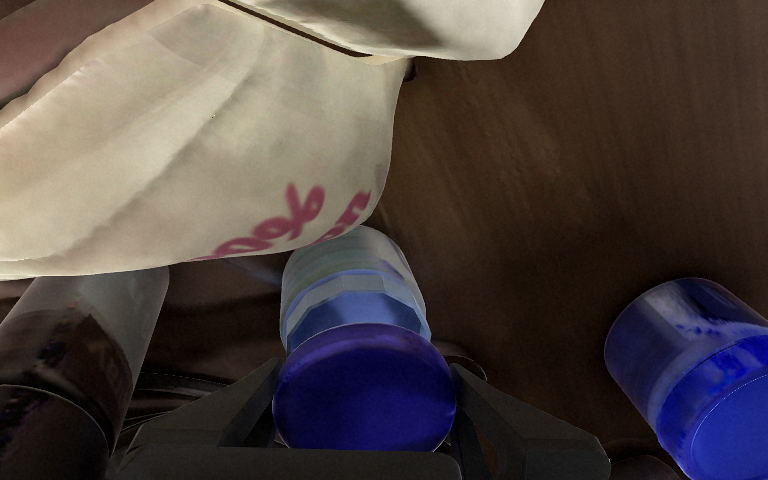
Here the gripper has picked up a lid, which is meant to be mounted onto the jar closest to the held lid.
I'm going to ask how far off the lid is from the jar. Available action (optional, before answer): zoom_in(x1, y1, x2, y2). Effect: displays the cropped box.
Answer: zoom_in(200, 190, 490, 480)
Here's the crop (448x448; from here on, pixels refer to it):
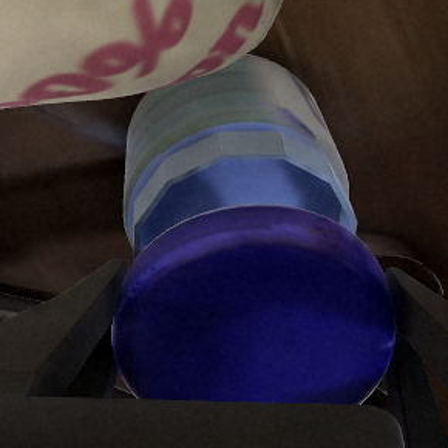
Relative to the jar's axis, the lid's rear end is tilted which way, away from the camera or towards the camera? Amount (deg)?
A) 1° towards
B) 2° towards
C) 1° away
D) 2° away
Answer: B
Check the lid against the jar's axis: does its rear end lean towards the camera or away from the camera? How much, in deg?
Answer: towards, 2°
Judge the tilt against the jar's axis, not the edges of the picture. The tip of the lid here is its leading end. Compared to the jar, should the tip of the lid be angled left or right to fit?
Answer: Left.
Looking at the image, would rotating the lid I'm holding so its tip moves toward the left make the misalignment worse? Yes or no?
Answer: No
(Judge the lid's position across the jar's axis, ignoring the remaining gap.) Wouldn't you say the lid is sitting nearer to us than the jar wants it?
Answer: No
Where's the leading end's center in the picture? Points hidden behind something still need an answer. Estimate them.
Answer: (256, 307)
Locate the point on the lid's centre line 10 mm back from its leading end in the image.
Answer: (257, 339)
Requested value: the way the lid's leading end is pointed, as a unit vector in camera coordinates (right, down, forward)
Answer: [-0.04, -0.44, 0.89]
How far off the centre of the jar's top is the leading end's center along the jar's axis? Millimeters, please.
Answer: 16 mm
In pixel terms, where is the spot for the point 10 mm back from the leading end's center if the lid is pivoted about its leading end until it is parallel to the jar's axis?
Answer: (262, 339)
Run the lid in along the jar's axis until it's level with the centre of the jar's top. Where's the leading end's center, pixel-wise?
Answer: (247, 259)
